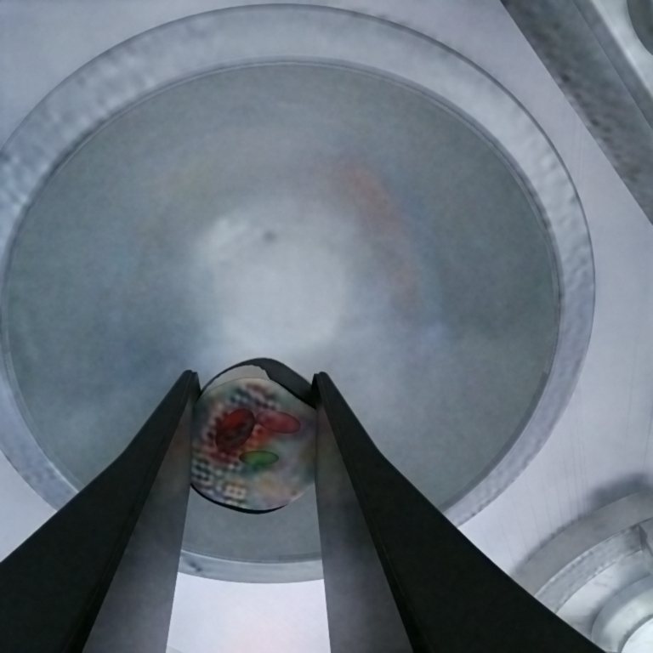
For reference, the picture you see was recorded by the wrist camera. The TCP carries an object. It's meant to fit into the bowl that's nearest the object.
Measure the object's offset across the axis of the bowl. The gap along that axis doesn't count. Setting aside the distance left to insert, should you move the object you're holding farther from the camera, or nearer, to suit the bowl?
Nearer
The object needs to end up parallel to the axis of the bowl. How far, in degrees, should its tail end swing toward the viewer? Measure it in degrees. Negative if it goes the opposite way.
-7
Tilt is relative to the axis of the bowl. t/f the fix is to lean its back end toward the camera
false
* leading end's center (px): x=261, y=413
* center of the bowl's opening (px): x=297, y=366
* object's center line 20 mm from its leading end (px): x=261, y=455
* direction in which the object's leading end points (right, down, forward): [-0.13, -0.31, 0.94]
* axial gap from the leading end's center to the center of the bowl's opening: 2 mm
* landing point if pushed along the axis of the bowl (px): x=261, y=409
